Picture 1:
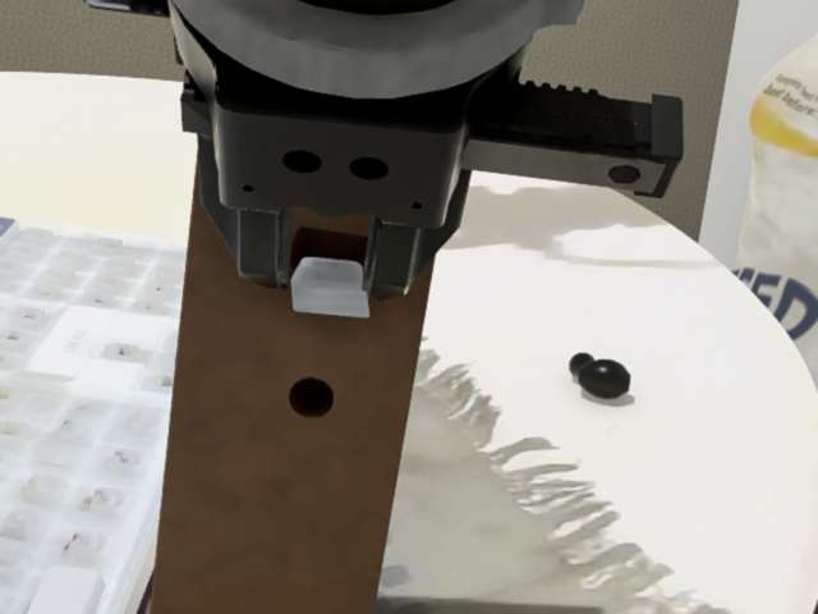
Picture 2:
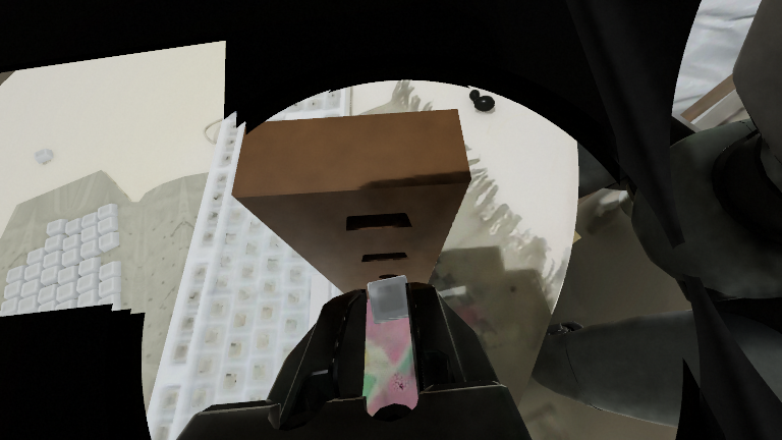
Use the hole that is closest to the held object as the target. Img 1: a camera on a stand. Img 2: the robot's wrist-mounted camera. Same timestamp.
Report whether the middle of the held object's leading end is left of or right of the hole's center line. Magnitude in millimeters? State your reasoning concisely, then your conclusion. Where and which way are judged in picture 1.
Leading end at [329, 269], hole at [332, 253]
Gap along the axis ≈ 8.3 mm
Pushed straight in, it lands at [332, 256]
Its miss has a component of 0.8 px right
Scale that way ≈ 4.49 px/mm
Offset = 0.8 / 4.49 = 0.2 mm
=> Right, 0.2 mm
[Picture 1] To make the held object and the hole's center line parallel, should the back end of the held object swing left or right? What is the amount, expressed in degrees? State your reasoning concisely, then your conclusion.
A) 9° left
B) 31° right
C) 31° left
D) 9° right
Leading end at [329, 269]
10 mm back along its center line: [331, 289]
If it were straight, that would be at [325, 285]
The difference has a component of 7.2 px right
At about 4.74 px/mm, that's 7.2 / 4.74 = 1.5 mm
Its back end leans asin(1.5 / 10) = 9° that way, so its leading end points left
=> A
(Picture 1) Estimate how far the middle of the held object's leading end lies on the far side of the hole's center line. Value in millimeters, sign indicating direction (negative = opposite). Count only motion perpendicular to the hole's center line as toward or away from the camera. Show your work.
Picture 1: leading end at [329, 269], hole at [332, 253]
Picture 2: leading end at [386, 277], hole at [384, 257]
Let g be the gap along the axis, d the offset away from picture 1's camera, and s the offset to the right in picture 1
s ≈ 0.2 mm
In picture 1 it looks 3.4 mm out along the axis: 0.34 g + 0.94 d = 3.4
In picture 2 it looks 8.1 mm out along the axis: 0.96 g + 0.28 d + 0.01 s = 8.1
Solving: g = 8.3 mm, d = 0.6 mm
=> 0.6
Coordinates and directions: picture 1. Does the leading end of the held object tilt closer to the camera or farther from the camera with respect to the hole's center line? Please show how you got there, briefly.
If it were straight, the held object would be seen about 21° from end-on
It's seen about 25° from end-on
Its back end leans 25 - 21 = 4° farther from the camera, so its leading end points closer to the camera
=> Closer
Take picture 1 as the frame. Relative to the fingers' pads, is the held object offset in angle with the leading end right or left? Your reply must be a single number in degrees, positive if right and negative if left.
-6
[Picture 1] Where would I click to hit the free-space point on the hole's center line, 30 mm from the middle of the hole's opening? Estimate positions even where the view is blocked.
[320, 302]
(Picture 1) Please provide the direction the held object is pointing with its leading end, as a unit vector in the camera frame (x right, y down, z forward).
[-0.11, -0.45, 0.89]
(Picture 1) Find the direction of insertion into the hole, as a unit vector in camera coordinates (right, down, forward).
[0.03, -0.37, 0.93]
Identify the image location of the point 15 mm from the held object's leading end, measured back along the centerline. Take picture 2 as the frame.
[393, 316]
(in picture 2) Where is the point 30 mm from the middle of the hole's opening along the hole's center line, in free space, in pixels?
[388, 336]
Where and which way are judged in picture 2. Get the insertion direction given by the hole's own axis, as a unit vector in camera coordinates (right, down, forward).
[-0.05, -0.91, 0.41]
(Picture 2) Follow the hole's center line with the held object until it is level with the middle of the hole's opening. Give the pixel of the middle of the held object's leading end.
[385, 257]
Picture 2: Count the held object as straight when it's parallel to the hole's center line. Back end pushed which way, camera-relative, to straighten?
Toward the camera.
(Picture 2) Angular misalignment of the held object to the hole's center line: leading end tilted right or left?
Left
